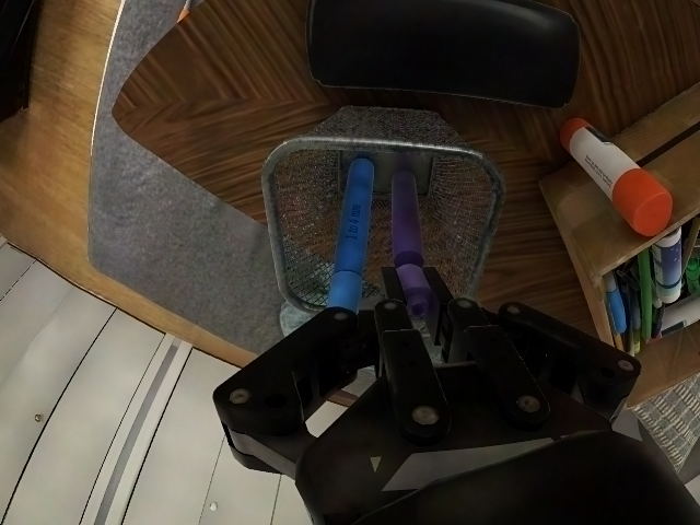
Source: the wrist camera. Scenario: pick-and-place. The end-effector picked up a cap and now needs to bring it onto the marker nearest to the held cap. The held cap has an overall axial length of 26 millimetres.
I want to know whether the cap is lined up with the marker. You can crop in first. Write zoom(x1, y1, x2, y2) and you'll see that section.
zoom(340, 220, 460, 340)
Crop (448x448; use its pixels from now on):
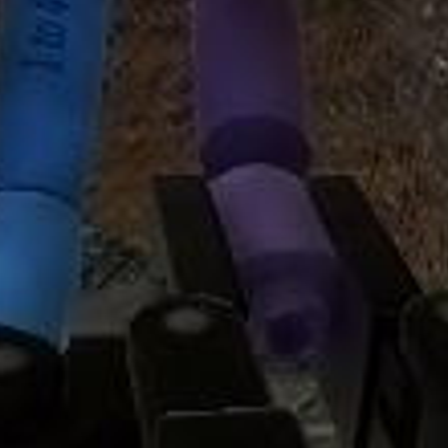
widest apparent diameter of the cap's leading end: 120 px
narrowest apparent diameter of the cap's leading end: 99 px
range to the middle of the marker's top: 18.1 cm
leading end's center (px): (252, 213)
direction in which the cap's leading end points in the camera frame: [-0.03, -0.50, 0.86]
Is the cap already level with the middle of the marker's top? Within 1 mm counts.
no
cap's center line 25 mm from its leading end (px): (288, 329)
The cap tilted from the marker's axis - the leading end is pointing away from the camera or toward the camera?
away
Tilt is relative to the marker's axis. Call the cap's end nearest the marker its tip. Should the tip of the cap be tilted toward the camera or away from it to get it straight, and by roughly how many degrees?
Toward the camera, 10°
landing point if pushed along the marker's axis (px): (251, 156)
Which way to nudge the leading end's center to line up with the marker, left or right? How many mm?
0 mm
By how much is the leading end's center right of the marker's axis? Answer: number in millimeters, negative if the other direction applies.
0
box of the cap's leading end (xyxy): [193, 161, 311, 262]
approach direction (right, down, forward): [0.11, -0.66, 0.75]
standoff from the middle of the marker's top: 11 mm
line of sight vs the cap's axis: 34°
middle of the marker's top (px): (255, 158)
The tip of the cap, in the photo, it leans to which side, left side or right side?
left
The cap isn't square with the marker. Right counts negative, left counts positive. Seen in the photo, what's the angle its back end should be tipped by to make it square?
9°
